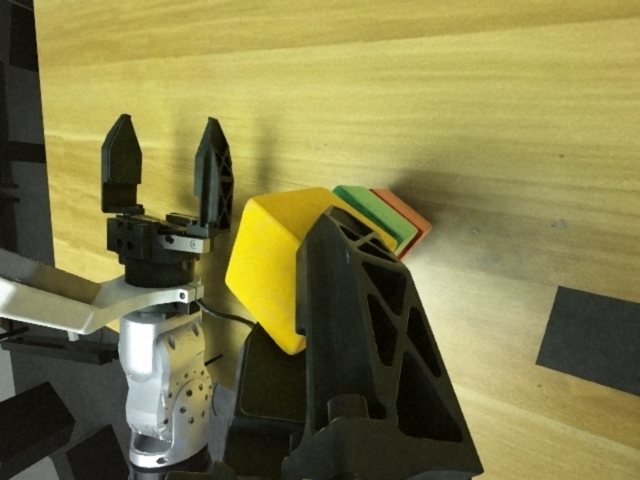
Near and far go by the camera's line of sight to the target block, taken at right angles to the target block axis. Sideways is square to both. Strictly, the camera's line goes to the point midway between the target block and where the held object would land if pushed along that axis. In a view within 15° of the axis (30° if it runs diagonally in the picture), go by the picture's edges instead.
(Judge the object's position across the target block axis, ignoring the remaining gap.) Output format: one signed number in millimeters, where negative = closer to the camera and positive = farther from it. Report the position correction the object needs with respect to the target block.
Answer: 4

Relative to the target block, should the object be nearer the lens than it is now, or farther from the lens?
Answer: Farther

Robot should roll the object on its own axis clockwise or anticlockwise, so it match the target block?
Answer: clockwise

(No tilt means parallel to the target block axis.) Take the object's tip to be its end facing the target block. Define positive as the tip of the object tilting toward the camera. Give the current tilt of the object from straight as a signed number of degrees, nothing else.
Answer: 14

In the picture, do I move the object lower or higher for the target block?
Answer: Move it higher in the picture.

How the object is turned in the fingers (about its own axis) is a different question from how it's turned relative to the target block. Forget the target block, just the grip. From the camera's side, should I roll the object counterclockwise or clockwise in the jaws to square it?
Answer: clockwise

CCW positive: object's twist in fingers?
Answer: +7°

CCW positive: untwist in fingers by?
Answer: -7°
